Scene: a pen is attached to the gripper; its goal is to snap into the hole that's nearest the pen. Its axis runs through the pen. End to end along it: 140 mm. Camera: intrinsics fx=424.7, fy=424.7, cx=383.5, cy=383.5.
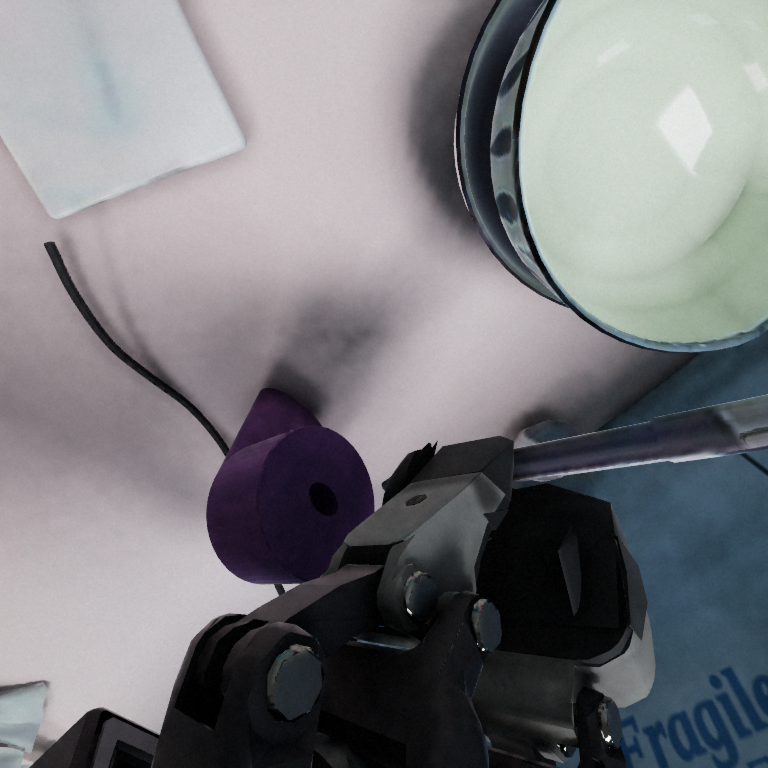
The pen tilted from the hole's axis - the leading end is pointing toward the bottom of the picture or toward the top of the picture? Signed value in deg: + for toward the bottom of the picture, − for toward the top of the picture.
-1
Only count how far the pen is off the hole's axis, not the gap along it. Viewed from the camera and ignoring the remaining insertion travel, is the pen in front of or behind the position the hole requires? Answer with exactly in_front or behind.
behind
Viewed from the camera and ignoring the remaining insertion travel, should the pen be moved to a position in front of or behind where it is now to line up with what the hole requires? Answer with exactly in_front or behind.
in_front
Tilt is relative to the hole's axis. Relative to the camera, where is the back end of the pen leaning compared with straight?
Toward the camera
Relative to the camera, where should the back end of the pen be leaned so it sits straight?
Away from the camera
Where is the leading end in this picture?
x=385, y=487
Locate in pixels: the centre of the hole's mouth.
x=323, y=499
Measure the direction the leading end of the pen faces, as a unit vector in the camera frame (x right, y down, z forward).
[-0.70, 0.28, 0.66]
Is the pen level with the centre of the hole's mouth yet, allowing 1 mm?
no
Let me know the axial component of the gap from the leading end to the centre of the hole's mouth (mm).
22.0 mm
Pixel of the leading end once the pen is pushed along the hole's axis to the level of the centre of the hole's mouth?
x=342, y=496
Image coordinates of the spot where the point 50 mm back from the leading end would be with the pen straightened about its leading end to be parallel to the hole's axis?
x=521, y=460
